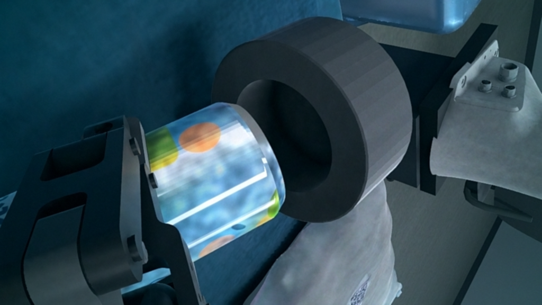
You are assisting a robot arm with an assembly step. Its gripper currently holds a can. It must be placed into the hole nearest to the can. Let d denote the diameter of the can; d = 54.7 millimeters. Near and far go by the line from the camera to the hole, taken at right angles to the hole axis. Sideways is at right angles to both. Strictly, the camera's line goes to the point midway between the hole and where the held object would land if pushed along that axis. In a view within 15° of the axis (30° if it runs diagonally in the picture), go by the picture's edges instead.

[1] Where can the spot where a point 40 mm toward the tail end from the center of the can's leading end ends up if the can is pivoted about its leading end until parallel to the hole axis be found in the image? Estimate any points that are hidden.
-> [186, 200]
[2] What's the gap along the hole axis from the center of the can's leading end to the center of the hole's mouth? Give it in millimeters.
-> 23.5 mm
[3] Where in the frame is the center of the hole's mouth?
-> [280, 138]
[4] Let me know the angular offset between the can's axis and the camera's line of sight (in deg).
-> 74 degrees
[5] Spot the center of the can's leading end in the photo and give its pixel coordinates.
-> [256, 154]
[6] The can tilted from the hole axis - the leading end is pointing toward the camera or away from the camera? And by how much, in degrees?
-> toward, 22 degrees
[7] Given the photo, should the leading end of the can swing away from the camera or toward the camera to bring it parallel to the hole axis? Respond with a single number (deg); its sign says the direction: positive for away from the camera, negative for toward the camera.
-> 22
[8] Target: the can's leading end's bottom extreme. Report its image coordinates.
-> [282, 205]
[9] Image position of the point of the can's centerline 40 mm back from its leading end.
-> [171, 196]
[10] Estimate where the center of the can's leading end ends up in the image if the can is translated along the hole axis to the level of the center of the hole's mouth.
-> [289, 132]
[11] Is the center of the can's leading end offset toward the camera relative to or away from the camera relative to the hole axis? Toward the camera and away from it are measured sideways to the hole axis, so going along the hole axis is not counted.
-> toward
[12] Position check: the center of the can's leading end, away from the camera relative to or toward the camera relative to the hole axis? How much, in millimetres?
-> toward, 7.9 mm
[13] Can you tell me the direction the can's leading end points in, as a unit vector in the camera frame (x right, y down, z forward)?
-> [0.85, -0.43, 0.30]
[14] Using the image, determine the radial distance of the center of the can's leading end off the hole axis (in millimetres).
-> 7.9 mm
